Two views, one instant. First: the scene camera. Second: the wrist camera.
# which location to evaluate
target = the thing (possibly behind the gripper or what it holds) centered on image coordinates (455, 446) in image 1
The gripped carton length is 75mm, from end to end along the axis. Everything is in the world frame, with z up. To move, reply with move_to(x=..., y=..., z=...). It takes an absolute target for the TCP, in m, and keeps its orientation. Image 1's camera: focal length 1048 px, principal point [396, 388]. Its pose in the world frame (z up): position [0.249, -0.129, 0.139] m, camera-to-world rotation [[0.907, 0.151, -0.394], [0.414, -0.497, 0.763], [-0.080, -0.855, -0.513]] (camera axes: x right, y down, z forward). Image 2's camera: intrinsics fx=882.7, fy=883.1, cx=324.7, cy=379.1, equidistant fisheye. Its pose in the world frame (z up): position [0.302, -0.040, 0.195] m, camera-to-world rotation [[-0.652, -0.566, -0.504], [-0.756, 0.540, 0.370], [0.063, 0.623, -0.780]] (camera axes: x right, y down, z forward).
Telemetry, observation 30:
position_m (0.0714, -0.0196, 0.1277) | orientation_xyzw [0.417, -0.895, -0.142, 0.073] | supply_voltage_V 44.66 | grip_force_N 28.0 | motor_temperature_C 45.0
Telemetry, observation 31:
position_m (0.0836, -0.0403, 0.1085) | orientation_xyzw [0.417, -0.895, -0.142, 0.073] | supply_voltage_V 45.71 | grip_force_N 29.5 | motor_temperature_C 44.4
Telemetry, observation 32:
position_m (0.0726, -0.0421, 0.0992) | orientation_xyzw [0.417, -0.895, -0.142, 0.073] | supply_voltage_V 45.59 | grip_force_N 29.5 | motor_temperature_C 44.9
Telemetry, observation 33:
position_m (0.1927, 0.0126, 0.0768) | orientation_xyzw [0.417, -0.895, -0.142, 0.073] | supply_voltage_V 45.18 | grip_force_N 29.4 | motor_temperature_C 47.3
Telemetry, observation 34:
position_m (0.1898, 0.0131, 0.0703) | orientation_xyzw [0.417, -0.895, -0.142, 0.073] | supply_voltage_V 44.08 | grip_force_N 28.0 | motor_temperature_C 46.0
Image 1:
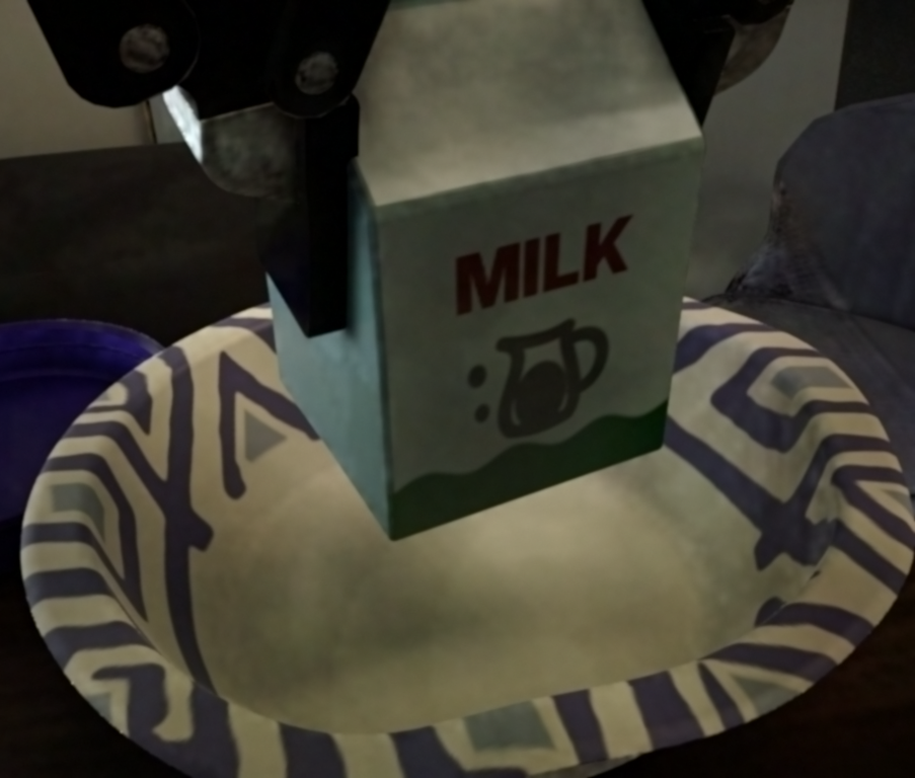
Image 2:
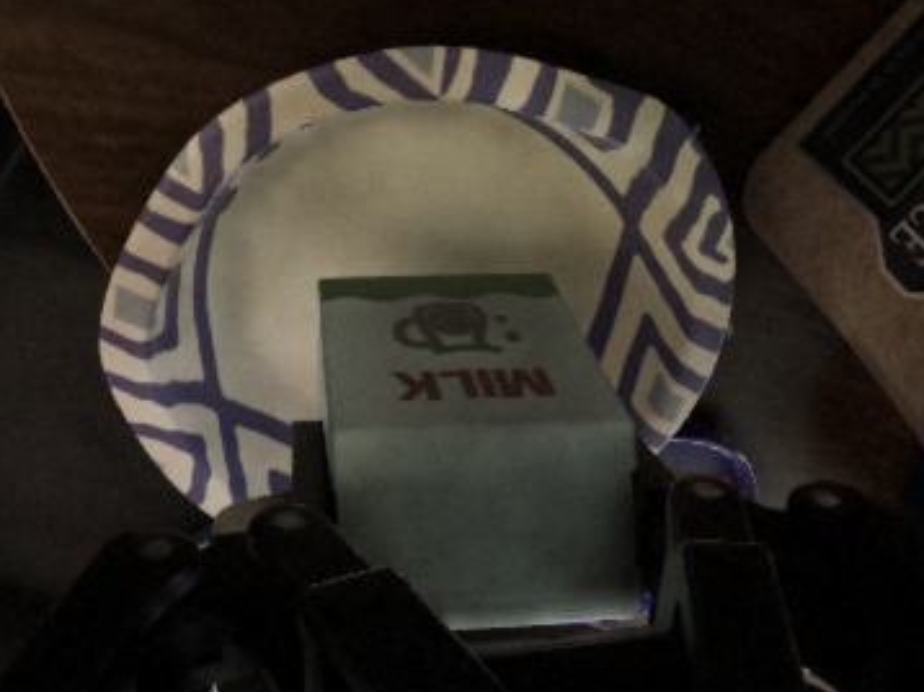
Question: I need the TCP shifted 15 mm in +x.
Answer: move_to(x=0.2048, y=0.0131, z=0.0703)
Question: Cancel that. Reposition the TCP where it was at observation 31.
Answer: move_to(x=0.0836, y=-0.0403, z=0.1085)
